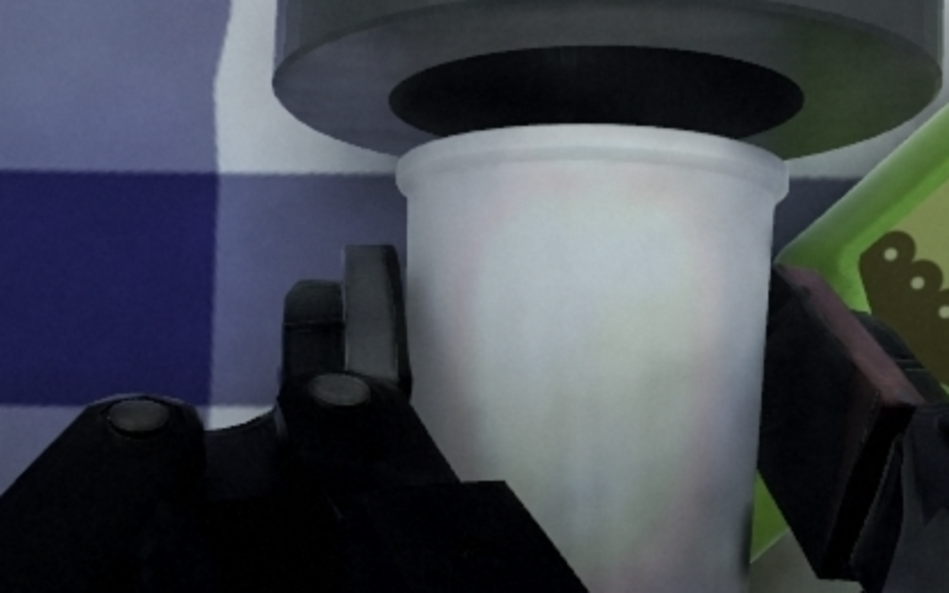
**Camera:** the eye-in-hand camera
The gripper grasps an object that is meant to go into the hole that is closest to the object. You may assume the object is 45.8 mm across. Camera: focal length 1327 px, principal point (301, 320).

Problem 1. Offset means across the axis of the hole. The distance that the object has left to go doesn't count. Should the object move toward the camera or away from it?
toward
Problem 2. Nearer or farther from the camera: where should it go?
nearer
